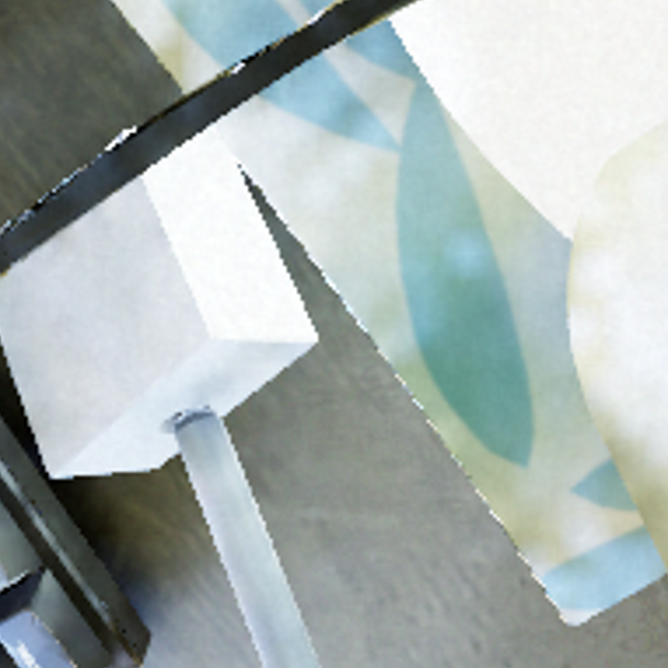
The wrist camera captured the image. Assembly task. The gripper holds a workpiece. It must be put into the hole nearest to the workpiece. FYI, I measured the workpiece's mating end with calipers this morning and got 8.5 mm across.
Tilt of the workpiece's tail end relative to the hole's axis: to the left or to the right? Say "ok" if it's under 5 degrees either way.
ok
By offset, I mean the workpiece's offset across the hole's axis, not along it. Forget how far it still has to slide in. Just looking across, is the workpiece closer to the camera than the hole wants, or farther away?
closer
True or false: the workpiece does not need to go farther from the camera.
False
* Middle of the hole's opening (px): [184, 420]
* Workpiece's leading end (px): [190, 409]
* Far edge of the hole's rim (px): [188, 428]
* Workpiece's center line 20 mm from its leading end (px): [232, 516]
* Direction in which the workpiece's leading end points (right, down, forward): [-0.36, -0.92, 0.17]
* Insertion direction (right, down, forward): [-0.37, -0.91, 0.17]
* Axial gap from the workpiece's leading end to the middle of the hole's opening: 2 mm
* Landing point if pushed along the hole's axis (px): [186, 400]
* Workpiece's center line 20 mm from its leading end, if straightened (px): [234, 515]
